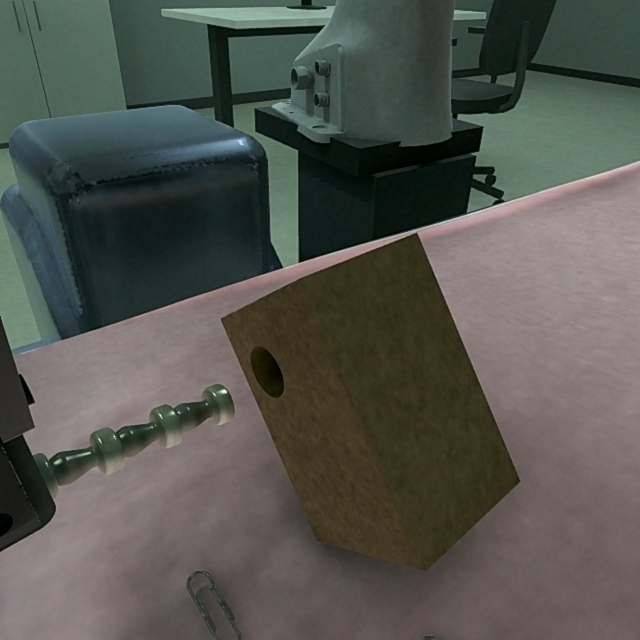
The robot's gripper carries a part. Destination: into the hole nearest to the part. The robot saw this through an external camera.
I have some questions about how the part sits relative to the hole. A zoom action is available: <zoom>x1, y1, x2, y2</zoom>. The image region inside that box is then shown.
<zoom>40, 220, 360, 540</zoom>
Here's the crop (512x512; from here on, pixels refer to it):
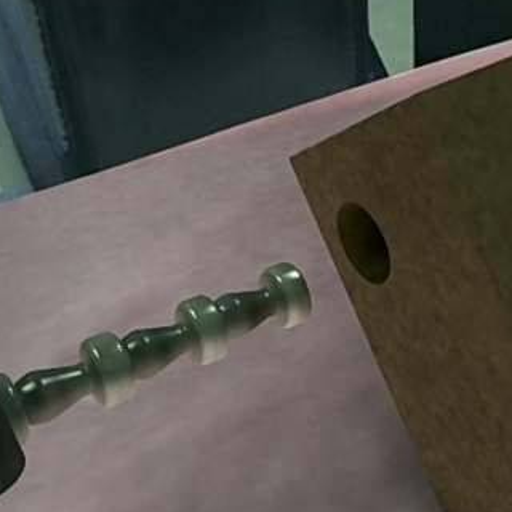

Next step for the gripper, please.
Tilt the part's back end 4° toward the bottom of the picture and 3° away from the viewer, pivoting on its leading end. Move the part 2.2 mm toward the top of the picture. Then push it straight in.
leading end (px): (296, 290)
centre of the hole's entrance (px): (362, 243)
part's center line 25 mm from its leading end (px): (167, 342)
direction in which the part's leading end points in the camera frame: [0.75, -0.26, 0.60]
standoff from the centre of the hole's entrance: 15.7 mm
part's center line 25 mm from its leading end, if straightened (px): (170, 354)
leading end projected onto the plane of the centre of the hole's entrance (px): (365, 255)
